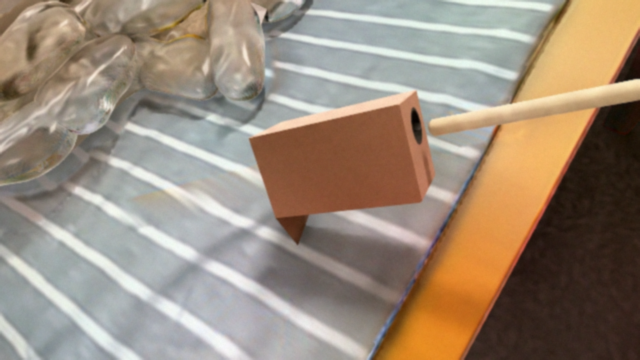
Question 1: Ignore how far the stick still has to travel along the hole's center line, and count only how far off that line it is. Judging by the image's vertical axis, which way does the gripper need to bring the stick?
Up

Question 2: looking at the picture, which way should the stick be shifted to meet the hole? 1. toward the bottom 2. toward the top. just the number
2
